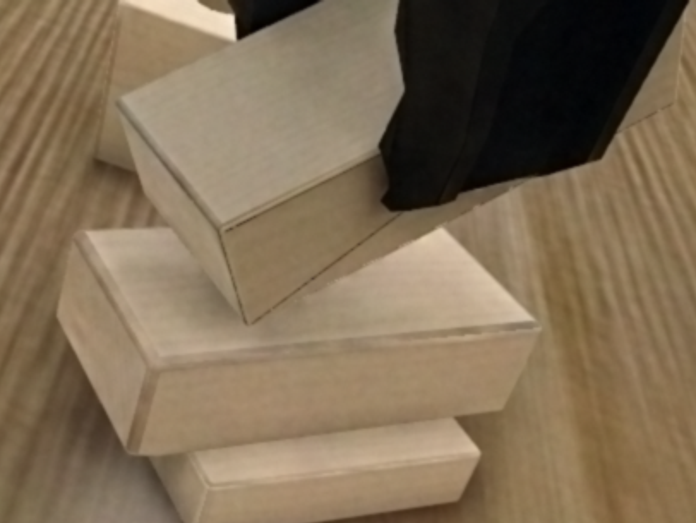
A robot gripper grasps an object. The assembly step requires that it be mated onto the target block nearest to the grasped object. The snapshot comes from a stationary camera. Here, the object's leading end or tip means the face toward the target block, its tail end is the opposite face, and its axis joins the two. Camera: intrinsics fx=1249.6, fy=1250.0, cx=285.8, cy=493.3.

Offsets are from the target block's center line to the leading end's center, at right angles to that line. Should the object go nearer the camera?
Yes
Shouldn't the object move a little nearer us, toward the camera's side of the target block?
Yes
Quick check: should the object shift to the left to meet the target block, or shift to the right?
It should shift to the left.
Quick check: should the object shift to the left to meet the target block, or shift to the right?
It should shift to the left.
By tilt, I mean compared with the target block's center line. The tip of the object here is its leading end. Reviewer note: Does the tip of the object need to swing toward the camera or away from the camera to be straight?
The tip needs to swing 19° toward the camera.
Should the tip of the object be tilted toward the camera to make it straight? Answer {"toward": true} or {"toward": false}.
{"toward": true}
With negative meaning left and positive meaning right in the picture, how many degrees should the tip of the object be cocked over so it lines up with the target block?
-20°
